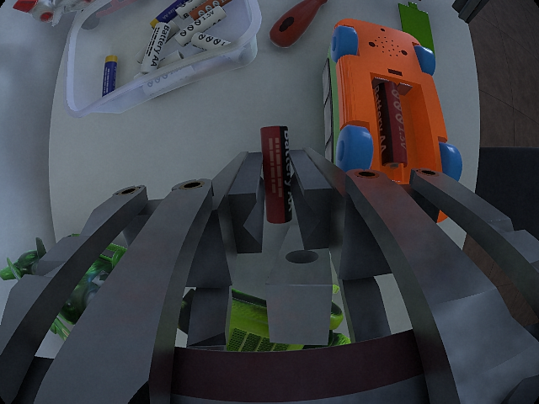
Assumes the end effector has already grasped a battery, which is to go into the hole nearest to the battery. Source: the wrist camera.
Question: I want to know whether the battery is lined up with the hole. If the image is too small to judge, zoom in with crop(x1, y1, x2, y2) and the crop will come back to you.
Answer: crop(170, 70, 390, 290)
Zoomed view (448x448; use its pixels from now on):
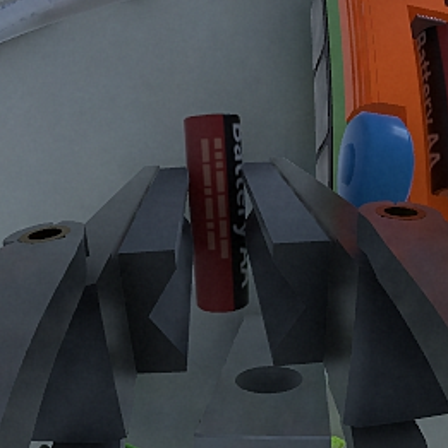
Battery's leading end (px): (223, 308)
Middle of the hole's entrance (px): (269, 378)
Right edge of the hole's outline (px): (302, 377)
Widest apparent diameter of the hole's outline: 68 px
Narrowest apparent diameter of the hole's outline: 28 px
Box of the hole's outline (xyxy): [234, 366, 302, 393]
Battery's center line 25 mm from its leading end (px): (217, 215)
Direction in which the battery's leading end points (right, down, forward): [0.07, 0.97, 0.25]
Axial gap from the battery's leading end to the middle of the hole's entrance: 20.9 mm
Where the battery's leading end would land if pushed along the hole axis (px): (226, 380)
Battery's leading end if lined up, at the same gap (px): (267, 306)
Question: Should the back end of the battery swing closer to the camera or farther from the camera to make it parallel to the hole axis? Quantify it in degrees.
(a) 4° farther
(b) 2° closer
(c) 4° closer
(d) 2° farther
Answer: a
